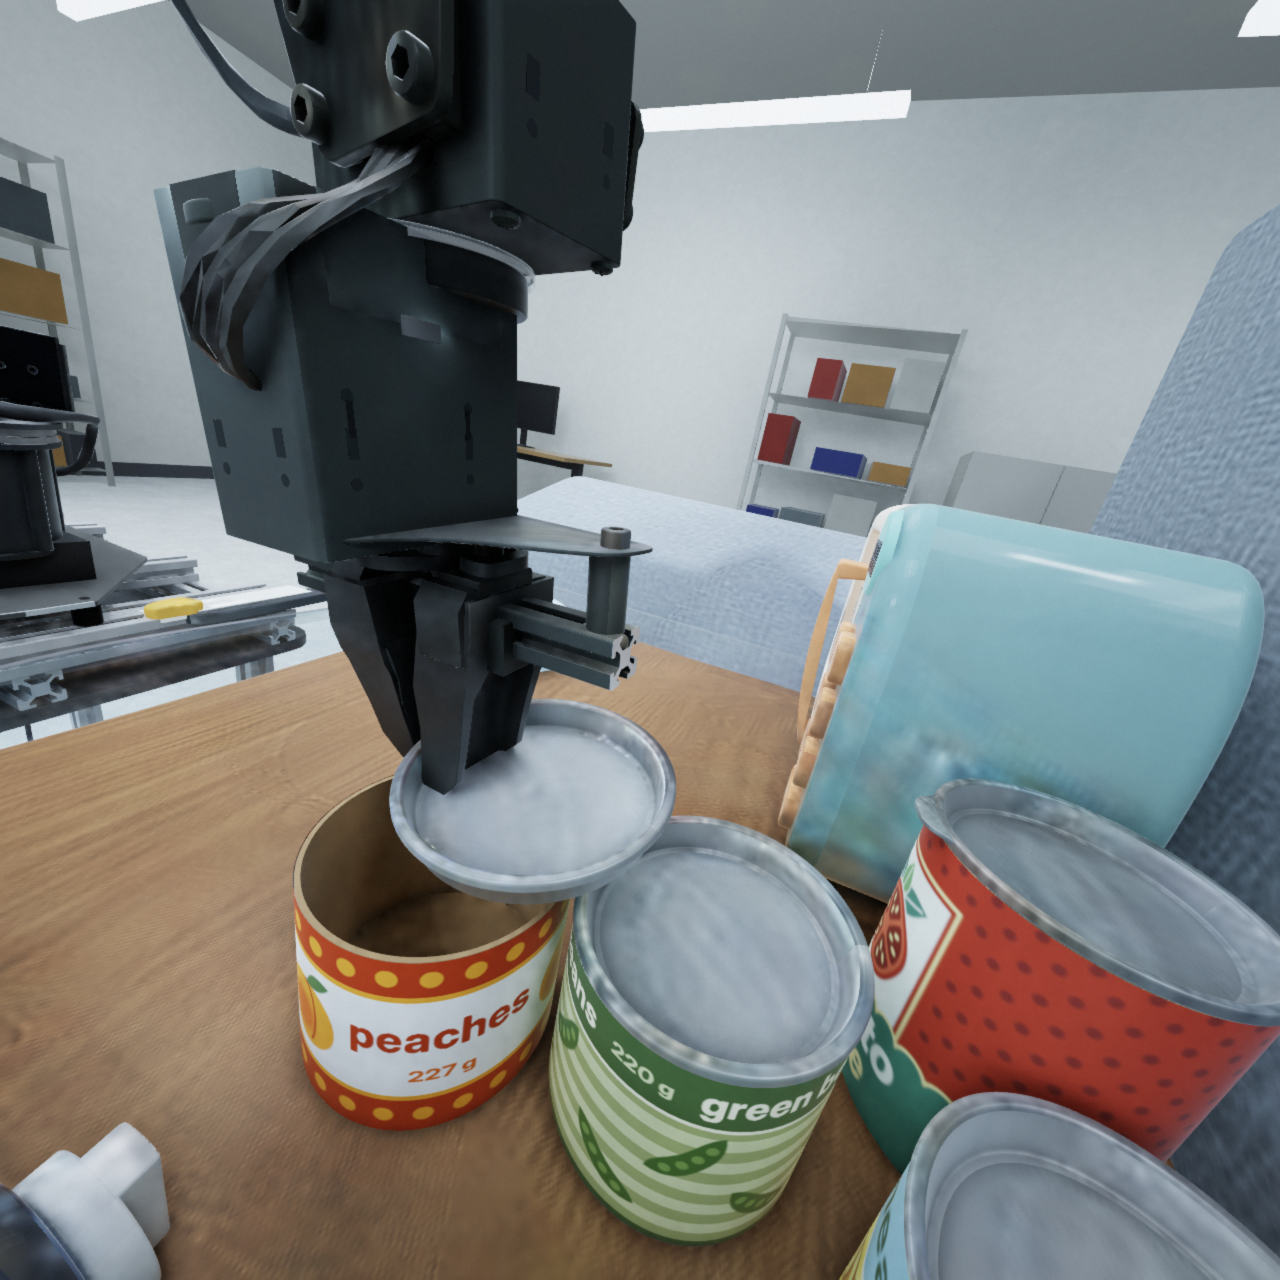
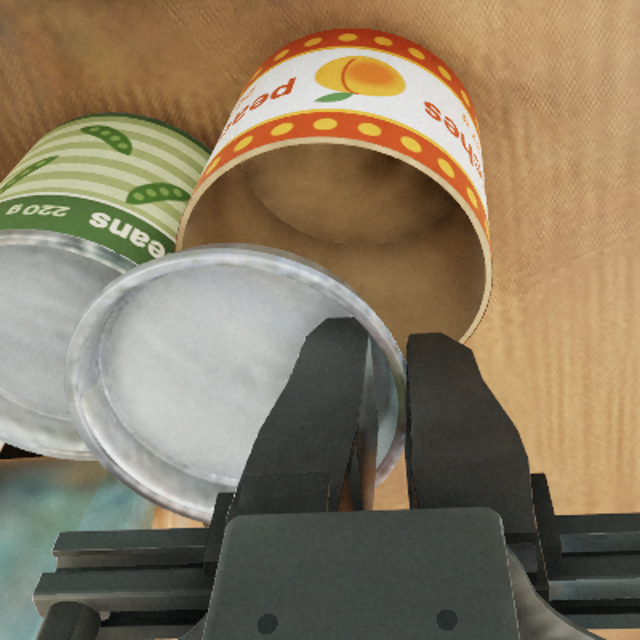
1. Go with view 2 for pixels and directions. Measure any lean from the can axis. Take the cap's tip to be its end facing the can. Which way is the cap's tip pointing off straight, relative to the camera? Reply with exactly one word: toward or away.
away
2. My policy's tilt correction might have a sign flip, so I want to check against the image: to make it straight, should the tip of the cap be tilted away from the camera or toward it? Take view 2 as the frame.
The tip should be tilted toward the camera.
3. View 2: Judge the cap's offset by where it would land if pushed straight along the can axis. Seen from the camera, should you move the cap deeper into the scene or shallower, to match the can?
Shallower
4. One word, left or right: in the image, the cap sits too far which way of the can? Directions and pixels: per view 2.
left
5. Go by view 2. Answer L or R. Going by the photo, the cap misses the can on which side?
L
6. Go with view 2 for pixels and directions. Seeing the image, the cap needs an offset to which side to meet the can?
The right
